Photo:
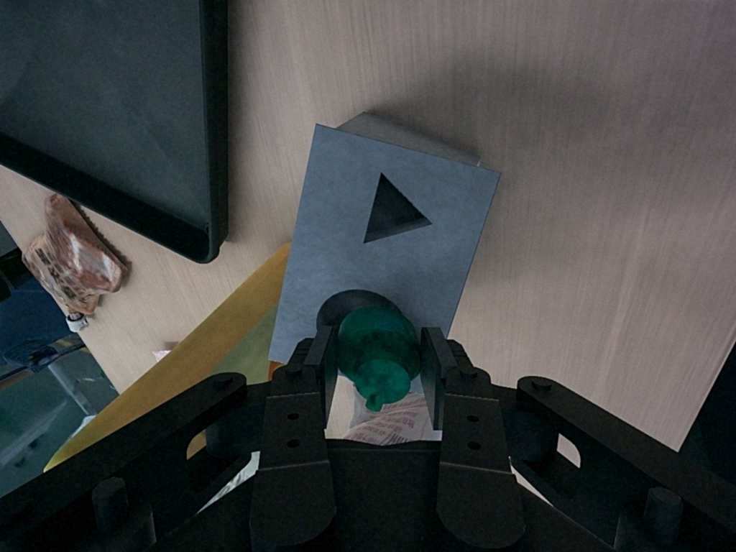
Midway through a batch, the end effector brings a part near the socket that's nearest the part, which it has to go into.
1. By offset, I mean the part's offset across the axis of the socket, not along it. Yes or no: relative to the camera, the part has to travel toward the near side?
Yes
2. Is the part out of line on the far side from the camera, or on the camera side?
On the far side from the camera, 5.0 mm.
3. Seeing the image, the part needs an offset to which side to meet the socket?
The left
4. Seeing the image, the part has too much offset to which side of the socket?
The right
